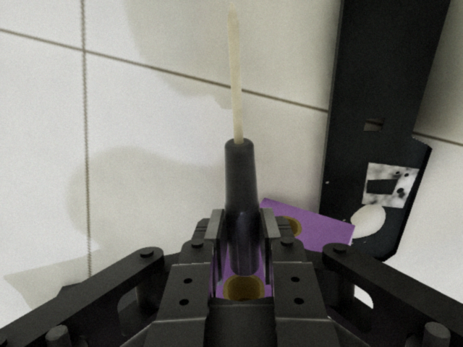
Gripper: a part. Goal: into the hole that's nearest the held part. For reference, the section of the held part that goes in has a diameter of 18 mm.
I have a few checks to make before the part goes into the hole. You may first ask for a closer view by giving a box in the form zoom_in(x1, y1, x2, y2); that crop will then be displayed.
zoom_in(200, 157, 390, 347)
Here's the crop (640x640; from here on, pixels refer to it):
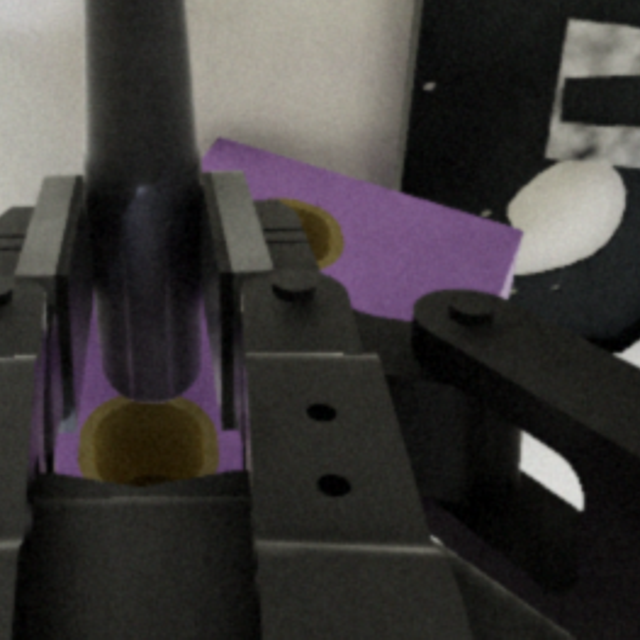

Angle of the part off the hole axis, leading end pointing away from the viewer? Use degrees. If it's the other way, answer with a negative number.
0

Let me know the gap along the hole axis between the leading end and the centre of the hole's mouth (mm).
14

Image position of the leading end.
(152, 371)

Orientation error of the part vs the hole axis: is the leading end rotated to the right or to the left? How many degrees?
0°

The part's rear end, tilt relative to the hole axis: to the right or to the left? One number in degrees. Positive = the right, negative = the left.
0

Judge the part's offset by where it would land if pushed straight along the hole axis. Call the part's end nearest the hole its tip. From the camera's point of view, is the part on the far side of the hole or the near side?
The far side

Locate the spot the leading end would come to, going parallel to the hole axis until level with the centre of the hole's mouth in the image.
(154, 421)

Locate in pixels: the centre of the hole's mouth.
(148, 446)
